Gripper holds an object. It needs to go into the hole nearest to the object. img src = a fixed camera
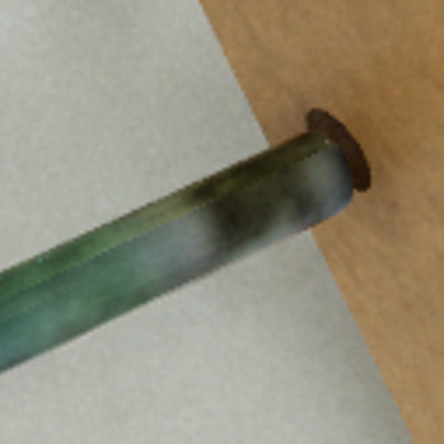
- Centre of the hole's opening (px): (338, 150)
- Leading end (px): (333, 167)
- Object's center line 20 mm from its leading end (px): (162, 247)
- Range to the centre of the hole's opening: 30.8 cm
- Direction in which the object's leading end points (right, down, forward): [0.75, -0.37, 0.55]
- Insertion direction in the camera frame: [0.73, -0.54, 0.43]

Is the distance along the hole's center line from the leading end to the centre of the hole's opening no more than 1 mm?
Yes
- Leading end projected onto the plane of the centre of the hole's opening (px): (339, 163)
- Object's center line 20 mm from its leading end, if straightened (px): (171, 283)
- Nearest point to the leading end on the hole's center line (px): (332, 154)

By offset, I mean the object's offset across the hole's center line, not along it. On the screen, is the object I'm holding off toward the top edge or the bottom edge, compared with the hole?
bottom

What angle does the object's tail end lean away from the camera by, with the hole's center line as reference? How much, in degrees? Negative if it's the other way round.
-8

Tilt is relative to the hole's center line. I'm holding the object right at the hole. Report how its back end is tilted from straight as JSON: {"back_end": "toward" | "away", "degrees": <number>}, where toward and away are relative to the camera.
{"back_end": "toward", "degrees": 8}
